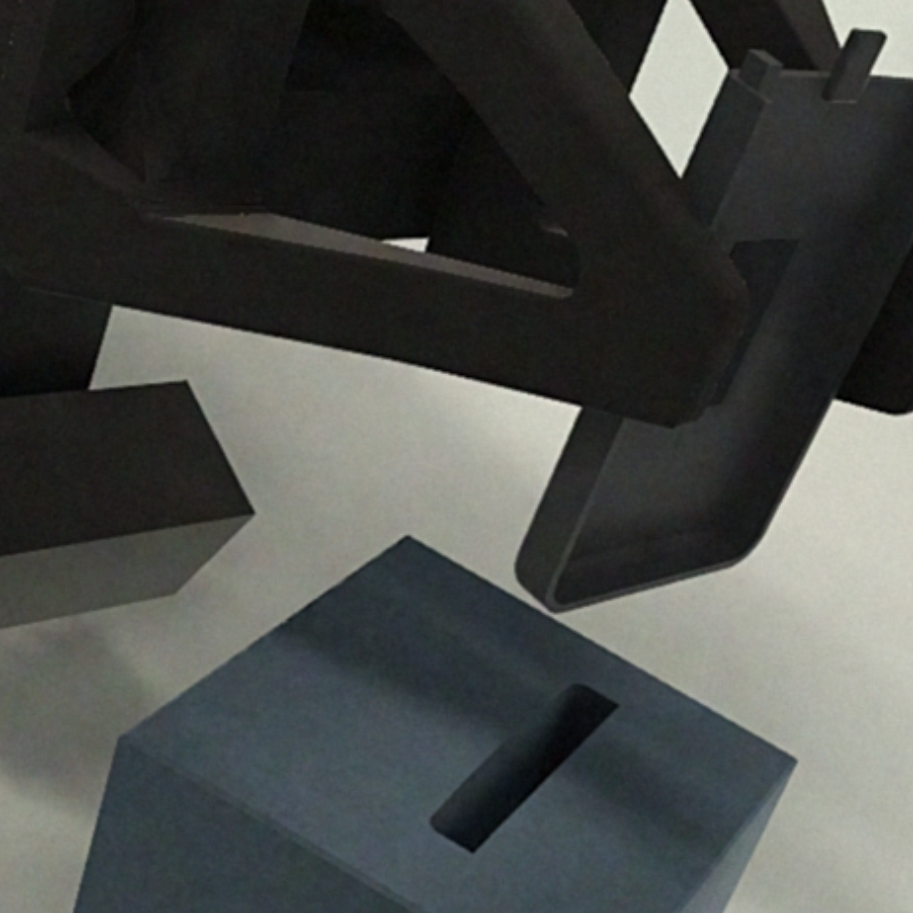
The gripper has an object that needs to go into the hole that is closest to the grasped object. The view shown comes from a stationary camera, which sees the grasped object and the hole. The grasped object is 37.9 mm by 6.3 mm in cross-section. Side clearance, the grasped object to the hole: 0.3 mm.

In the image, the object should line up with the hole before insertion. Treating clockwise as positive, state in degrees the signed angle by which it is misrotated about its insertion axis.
+17°
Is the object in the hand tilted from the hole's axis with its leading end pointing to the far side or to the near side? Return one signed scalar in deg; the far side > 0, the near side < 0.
-2
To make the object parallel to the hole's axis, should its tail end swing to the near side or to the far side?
Near side
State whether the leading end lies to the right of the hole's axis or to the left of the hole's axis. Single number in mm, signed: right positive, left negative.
3
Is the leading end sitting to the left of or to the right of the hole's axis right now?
Right
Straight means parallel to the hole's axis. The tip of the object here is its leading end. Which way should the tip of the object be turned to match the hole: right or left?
Right
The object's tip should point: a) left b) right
b
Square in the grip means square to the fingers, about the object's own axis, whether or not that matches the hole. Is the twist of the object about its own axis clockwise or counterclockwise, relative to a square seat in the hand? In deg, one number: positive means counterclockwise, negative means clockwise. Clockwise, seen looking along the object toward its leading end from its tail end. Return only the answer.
1
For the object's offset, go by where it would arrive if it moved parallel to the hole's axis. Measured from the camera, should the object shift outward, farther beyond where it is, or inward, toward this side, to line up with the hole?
Outward
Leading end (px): (629, 572)
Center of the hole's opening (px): (526, 759)
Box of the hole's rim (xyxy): [435, 687, 615, 848]
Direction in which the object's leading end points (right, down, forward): [-0.42, 0.75, 0.50]
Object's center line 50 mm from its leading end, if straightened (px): (801, 155)
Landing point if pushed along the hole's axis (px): (546, 772)
